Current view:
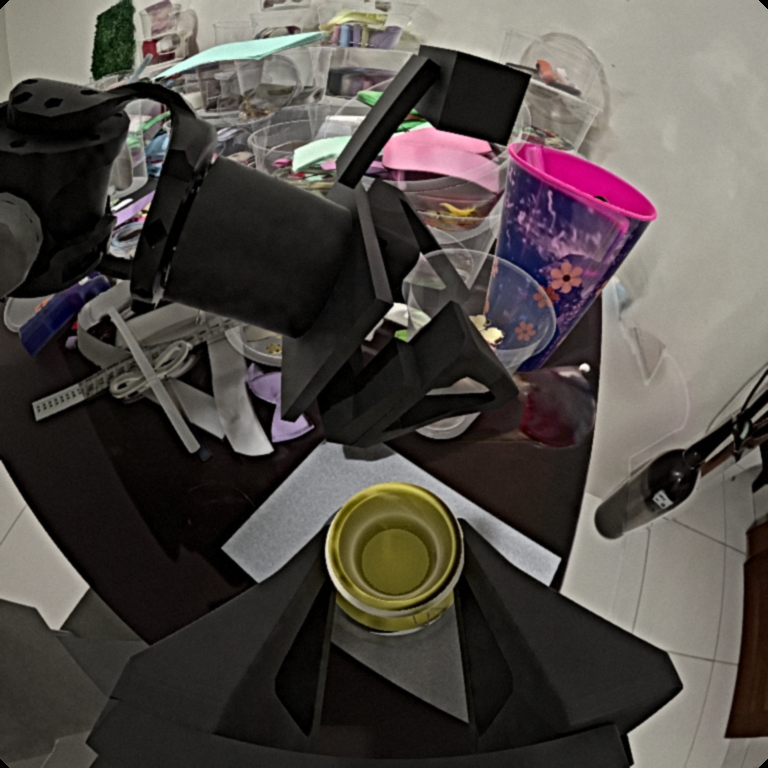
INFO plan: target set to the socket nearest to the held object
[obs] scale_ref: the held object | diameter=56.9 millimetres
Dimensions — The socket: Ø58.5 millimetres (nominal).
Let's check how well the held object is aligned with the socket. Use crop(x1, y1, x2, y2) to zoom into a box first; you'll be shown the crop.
crop(250, 460, 500, 710)
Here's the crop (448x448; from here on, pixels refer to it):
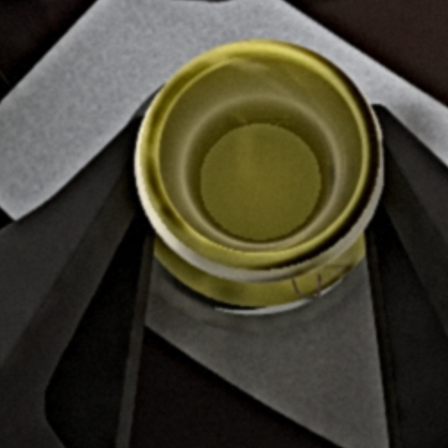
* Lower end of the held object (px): (260, 182)
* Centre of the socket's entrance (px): (254, 190)
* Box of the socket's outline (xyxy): [126, 73, 377, 314]
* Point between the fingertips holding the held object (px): (257, 140)
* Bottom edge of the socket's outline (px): (255, 314)
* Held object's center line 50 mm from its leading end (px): (256, 162)
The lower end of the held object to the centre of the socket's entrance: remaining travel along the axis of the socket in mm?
Can't tell exactly from nearly end-on: probably 3 to 20 mm. A look from the side would settle it.
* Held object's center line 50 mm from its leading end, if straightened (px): (305, 131)
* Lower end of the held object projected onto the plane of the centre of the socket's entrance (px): (256, 186)
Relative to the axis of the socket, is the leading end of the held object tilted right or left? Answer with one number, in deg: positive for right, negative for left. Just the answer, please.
9
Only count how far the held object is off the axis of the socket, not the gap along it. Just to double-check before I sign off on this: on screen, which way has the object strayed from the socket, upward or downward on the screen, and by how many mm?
Upward, 1 mm
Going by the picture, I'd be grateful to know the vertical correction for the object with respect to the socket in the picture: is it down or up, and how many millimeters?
Down, 1 mm
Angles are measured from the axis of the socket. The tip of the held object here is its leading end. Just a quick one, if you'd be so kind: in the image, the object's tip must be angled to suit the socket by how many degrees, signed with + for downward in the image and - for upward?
+6°
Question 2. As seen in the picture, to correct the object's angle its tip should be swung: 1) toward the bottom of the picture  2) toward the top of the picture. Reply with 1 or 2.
1
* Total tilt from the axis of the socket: 10°
